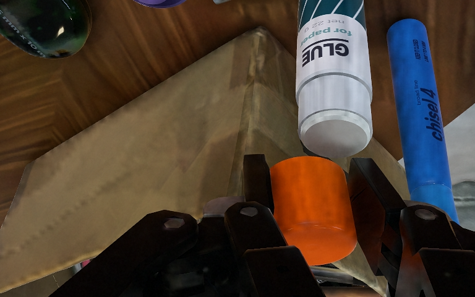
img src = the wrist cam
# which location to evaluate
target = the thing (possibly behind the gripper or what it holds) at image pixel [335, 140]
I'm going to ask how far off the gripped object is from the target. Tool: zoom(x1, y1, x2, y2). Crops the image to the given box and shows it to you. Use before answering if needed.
zoom(220, 80, 420, 280)
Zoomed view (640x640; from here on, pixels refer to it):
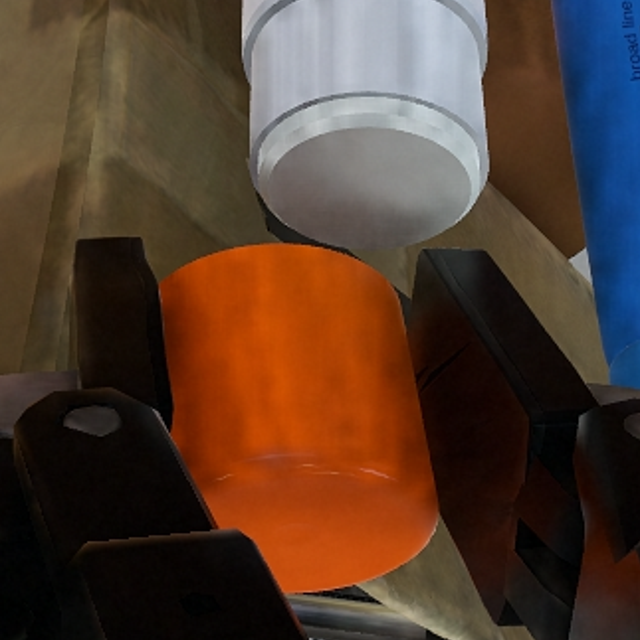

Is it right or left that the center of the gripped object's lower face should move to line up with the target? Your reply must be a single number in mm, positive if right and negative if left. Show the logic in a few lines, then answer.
Leading end at (268, 321), target at (370, 192)
Gap along the axis ≈ 10.6 mm
Pushed straight on, it lands at (270, 240)
Its miss has a component of 99.9 px left
Scale that way ≈ 9.49 px/mm
Offset = 99.9 / 9.49 = 10.5 mm
Answer: +10.5

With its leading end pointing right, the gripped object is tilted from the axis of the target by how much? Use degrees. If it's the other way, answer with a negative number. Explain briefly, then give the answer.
Leading end at (268, 321)
20 mm back along its center line: (285, 488)
If it were straight, that would be at (264, 490)
The difference has a component of 21.3 px right
At about 10.33 px/mm, that's 21.3 / 10.33 = 2.1 mm
Its tail end leans asin(2.1 / 20) = 6° that way, so its leading end points left
Answer: -6

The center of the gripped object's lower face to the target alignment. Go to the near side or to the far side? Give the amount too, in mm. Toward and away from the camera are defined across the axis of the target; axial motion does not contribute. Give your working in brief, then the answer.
Leading end at (268, 321), target at (370, 192)
Gap along the axis ≈ 10.6 mm
Pushed straight on, it lands at (270, 240)
Its miss has a component of 48.1 px to the far side
Scale that way ≈ 5.69 px/mm
Offset = 48.1 / 5.69 = 8.5 mm
Answer: 8.5 mm to the near side

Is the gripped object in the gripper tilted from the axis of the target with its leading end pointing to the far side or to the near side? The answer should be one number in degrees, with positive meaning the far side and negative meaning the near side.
+1

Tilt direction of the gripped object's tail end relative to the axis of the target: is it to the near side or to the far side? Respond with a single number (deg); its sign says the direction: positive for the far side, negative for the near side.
-1
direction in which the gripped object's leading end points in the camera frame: [0.00, -0.78, 0.63]
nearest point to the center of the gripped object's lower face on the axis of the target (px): (372, 275)
